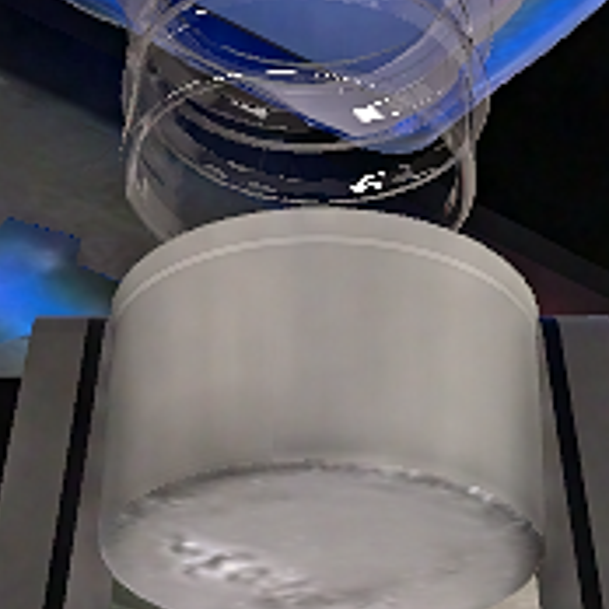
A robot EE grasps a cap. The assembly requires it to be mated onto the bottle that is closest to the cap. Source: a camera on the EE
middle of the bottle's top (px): (296, 190)
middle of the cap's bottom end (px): (324, 326)
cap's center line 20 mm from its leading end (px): (321, 524)
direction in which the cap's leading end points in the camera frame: [0.02, -0.78, 0.63]
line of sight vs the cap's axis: 60°
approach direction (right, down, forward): [0.03, -0.73, 0.68]
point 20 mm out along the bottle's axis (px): (289, 369)
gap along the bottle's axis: 8.8 mm
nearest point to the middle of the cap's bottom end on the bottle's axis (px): (293, 264)
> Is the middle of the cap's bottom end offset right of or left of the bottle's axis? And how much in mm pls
right, 3.1 mm
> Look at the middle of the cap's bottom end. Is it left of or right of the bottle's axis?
right
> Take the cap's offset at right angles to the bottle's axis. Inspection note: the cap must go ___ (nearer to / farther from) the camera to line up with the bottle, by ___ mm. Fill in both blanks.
Nearer to, 9.7 mm
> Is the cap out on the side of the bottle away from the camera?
Yes
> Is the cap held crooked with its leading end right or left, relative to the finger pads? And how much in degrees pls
right, 1°
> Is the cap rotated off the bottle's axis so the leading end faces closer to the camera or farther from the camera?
closer
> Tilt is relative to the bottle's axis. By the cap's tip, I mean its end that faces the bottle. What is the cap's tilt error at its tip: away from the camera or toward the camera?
The tip is off by 4° toward the camera.
